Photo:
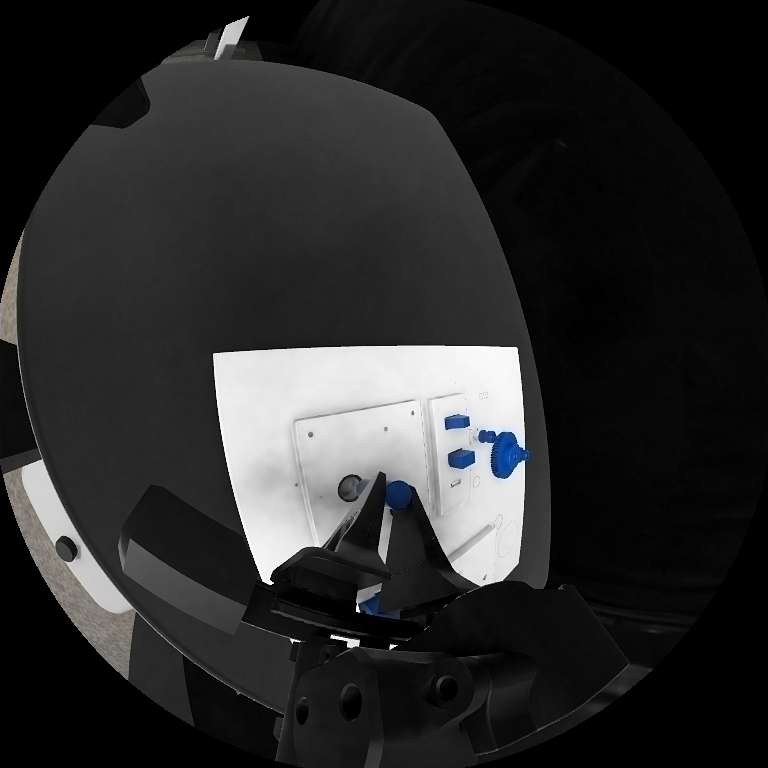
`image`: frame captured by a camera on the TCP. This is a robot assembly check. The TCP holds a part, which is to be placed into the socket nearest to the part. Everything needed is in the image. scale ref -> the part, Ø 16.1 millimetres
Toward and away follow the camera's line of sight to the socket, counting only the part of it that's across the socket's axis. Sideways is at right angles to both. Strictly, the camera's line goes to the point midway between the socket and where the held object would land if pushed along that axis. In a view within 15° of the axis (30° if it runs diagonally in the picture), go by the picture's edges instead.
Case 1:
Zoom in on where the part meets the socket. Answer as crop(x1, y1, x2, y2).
crop(340, 430, 480, 570)
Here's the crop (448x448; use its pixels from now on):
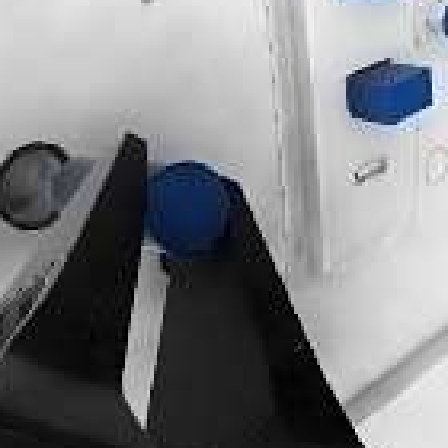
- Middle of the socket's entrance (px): [35, 187]
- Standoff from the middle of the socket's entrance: 14.5 mm
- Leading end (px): [86, 191]
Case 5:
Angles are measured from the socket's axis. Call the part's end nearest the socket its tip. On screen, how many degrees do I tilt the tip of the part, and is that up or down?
5°, up
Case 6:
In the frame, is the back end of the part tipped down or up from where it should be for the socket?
up
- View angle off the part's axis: 20 deg
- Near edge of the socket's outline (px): [6, 172]
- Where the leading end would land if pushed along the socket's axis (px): [52, 175]
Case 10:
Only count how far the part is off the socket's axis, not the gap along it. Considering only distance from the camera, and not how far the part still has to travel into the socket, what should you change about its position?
Move it closer to the camera
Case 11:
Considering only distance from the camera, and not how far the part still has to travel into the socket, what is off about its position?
It is too far from the camera
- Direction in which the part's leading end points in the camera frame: [-0.39, 0.29, 0.87]
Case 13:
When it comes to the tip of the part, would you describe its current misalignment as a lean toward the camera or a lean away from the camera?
Away
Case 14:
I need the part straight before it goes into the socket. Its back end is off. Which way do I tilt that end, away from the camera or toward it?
Away from the camera.
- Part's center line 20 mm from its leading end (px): [121, 197]
